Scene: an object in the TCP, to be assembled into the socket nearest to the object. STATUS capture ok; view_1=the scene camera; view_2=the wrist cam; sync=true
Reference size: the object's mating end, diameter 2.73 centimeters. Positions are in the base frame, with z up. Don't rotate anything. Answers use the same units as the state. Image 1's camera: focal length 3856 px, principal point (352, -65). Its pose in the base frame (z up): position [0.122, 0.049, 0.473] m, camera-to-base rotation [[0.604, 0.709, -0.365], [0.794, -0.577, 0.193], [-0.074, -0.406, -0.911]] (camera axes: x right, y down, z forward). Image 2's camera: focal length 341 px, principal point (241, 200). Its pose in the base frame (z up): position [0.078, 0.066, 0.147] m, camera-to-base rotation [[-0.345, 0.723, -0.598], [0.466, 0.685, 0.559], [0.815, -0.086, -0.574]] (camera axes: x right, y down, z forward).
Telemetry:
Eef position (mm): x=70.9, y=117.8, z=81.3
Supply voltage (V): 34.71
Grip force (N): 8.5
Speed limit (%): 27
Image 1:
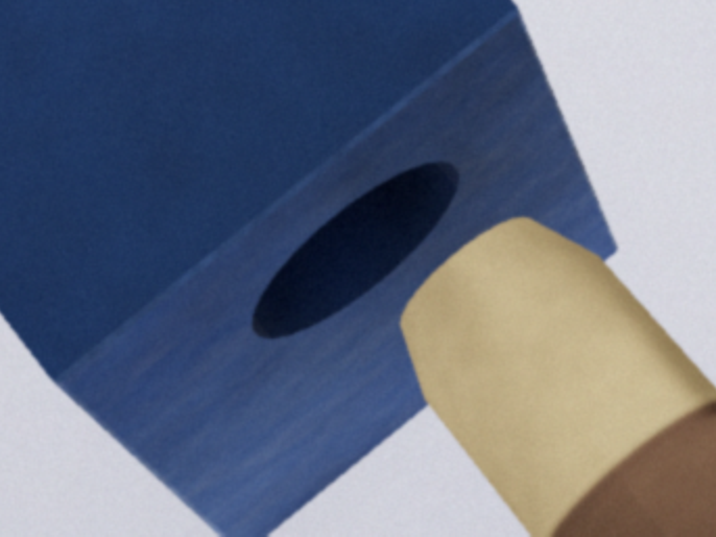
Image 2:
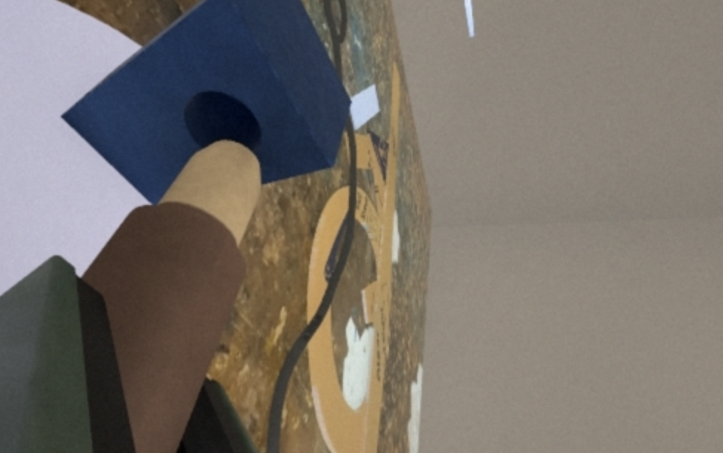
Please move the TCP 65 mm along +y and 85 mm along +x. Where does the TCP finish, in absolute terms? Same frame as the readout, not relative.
x=155.9, y=182.8, z=81.3
